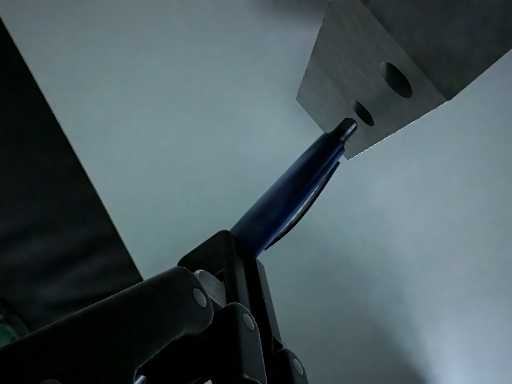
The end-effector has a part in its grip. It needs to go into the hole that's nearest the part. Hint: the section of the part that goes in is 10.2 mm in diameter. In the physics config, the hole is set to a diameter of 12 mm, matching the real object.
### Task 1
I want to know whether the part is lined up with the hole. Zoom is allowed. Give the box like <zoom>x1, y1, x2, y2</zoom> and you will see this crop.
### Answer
<zoom>260, 60, 420, 220</zoom>
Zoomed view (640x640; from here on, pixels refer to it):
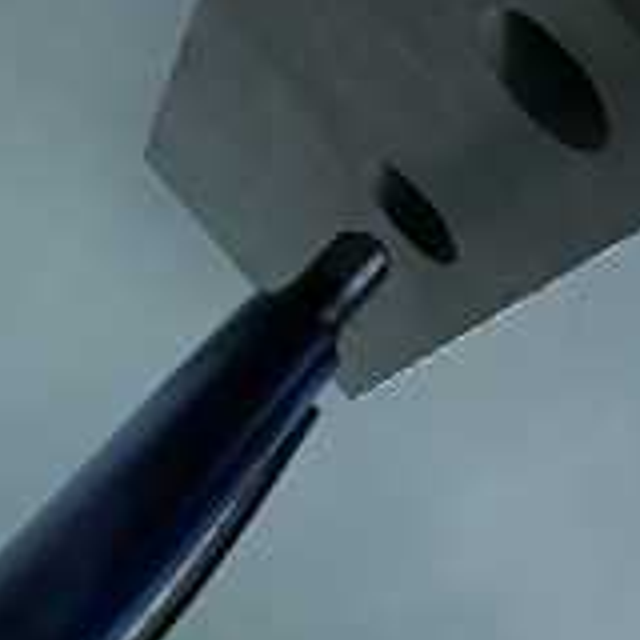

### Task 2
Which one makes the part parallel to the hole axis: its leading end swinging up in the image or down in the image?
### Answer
Down

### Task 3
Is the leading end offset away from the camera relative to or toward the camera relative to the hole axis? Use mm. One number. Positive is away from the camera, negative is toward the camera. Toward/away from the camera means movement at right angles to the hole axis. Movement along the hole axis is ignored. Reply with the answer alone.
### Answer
3.8

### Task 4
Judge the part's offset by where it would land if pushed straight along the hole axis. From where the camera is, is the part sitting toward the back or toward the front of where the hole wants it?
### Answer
back

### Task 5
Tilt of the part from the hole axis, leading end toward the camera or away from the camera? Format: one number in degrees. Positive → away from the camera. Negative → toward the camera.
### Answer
8

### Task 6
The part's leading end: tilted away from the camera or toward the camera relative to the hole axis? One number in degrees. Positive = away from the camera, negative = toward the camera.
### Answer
8

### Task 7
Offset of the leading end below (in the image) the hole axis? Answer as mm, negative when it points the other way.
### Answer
0.2
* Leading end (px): (374, 243)
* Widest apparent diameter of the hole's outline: 139 px
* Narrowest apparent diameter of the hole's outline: 42 px
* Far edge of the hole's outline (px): (392, 224)
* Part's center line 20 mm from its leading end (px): (229, 405)
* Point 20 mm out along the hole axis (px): (232, 358)
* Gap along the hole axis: 3.0 mm
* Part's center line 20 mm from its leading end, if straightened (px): (201, 387)
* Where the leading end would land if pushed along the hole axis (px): (400, 221)
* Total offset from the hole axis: 3.8 mm
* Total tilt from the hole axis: 11 degrees
